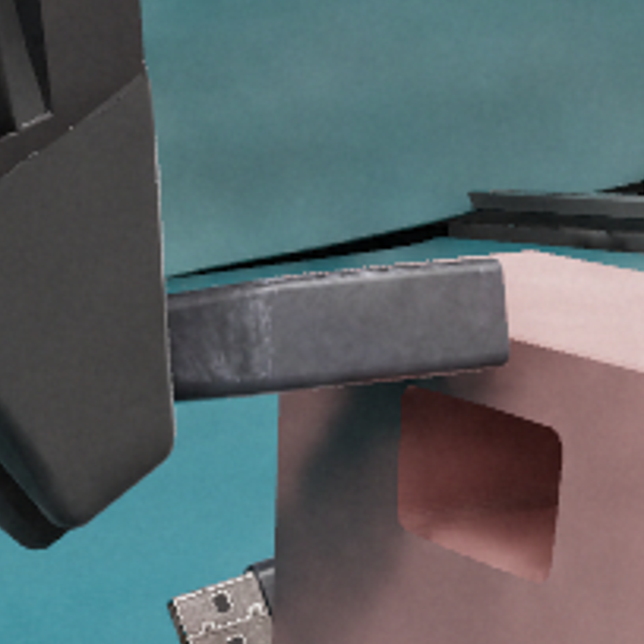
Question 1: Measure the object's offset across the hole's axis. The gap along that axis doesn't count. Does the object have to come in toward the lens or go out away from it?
out

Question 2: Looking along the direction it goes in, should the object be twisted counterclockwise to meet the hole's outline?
No.

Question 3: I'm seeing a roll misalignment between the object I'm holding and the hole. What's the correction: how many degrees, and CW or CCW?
14° CW

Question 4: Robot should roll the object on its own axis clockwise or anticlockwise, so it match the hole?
clockwise

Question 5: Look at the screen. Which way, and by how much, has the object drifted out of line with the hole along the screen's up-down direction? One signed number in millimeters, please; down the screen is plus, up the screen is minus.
-14.2 mm

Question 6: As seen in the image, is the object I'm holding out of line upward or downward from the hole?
upward

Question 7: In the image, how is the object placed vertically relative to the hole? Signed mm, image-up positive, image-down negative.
+14.2 mm

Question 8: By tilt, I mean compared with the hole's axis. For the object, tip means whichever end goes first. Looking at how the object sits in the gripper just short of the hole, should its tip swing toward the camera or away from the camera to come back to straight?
Its tip should swing 3° away from the camera.

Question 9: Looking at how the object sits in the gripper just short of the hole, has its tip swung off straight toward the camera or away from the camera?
Its tip has swung 3° toward the camera.
